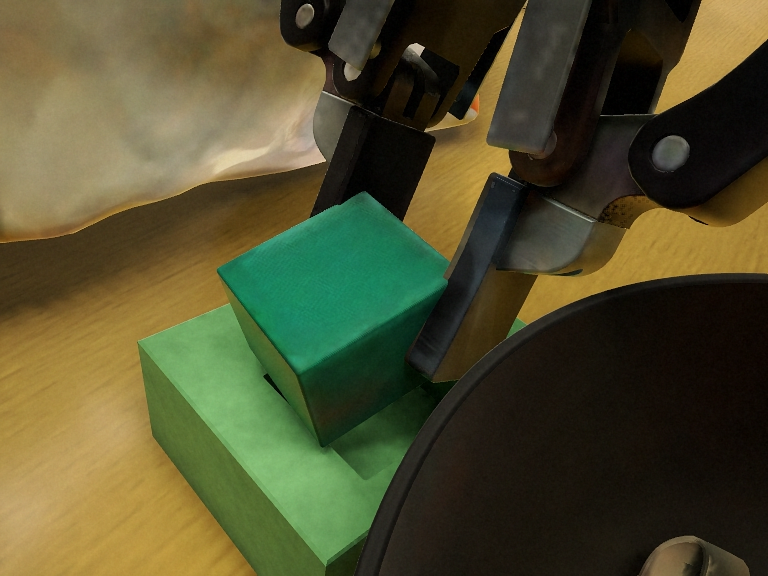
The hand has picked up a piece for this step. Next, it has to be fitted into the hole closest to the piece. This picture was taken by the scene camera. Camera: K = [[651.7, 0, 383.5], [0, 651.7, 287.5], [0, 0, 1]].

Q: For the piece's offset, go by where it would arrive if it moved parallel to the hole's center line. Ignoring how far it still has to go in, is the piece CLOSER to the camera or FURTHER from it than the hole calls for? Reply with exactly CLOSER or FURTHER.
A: FURTHER

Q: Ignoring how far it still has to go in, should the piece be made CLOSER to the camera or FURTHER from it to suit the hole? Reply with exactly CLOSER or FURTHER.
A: CLOSER

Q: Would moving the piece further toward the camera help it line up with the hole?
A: Yes

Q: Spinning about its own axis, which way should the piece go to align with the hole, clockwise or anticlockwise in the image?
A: It should go anticlockwise.

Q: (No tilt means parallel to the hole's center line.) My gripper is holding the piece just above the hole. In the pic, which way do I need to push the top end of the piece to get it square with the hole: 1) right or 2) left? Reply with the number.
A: 1

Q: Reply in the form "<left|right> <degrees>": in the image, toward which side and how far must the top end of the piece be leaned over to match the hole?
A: right 11.1

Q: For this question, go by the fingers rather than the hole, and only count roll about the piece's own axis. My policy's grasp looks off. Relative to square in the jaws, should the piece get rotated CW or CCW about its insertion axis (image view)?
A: CCW

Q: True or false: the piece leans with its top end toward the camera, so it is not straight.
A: True

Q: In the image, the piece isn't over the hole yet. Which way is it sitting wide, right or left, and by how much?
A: Left, 6 mm
